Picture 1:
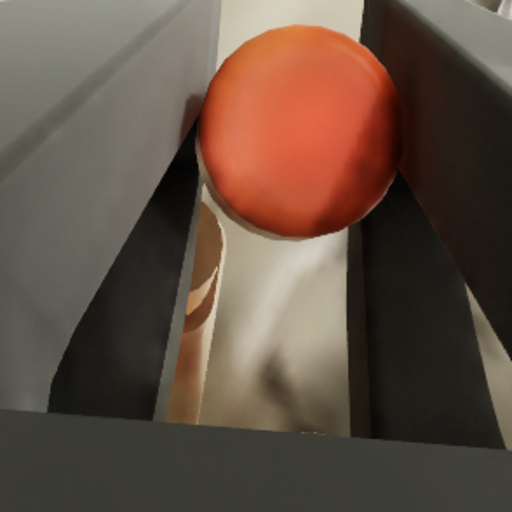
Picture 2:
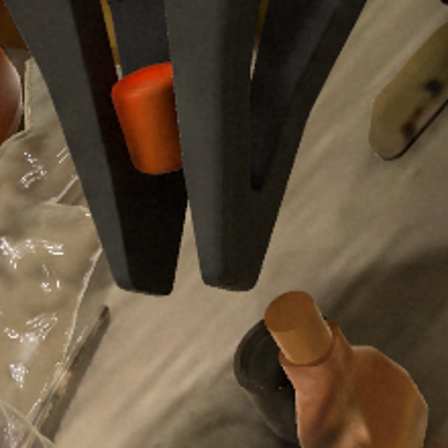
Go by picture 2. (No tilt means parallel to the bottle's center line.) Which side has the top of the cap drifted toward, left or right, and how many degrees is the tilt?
Right, 13.0°
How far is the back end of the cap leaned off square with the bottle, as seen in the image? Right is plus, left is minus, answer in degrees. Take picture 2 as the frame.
13.0°
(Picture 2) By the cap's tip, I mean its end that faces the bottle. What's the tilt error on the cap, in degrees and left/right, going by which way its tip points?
13.0° left
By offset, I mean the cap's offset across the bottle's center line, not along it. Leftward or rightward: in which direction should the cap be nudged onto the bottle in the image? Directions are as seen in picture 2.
Rightward
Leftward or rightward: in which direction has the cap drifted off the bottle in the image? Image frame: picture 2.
Leftward
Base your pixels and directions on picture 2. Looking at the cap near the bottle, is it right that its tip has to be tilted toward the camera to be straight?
No
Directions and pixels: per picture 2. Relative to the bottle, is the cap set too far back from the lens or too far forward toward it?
Too far back from the lens, 6 mm.
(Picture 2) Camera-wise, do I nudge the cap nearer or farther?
nearer
